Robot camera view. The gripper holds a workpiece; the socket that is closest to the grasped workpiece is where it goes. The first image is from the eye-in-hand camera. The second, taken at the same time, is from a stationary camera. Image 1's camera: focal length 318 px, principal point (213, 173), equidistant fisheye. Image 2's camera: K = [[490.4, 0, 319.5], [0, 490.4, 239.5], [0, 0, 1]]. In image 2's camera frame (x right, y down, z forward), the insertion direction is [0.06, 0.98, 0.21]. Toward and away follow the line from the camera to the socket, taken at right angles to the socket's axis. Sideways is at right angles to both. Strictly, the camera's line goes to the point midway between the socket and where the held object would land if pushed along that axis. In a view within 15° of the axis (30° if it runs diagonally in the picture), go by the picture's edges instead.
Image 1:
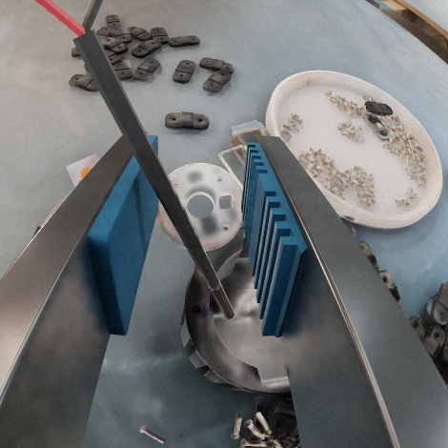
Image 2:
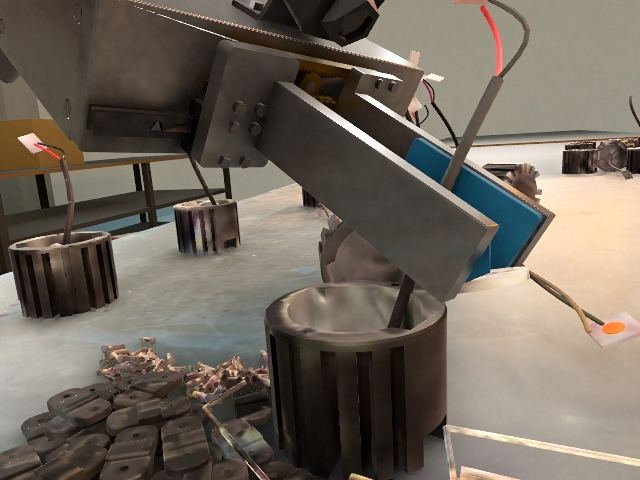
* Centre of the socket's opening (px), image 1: (278, 303)
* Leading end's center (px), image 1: (200, 207)
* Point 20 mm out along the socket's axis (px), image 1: (306, 281)
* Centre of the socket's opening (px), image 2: (354, 305)
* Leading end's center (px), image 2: (480, 285)
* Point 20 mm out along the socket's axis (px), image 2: (350, 236)
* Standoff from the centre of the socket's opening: 4.6 mm
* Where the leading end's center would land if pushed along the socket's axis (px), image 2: (480, 301)
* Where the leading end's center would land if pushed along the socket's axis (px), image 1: (198, 215)
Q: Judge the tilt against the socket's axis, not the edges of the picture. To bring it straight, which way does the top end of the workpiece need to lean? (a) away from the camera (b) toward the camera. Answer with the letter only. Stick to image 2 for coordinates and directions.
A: b
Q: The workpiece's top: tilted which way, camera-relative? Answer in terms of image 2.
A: Away from the camera.
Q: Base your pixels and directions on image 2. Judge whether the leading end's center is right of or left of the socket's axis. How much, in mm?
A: Right, 34.5 mm
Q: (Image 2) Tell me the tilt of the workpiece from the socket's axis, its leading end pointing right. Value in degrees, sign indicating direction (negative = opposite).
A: 10
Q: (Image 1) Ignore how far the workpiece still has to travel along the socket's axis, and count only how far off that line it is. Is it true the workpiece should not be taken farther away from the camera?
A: Yes
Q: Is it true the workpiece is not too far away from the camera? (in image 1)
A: No
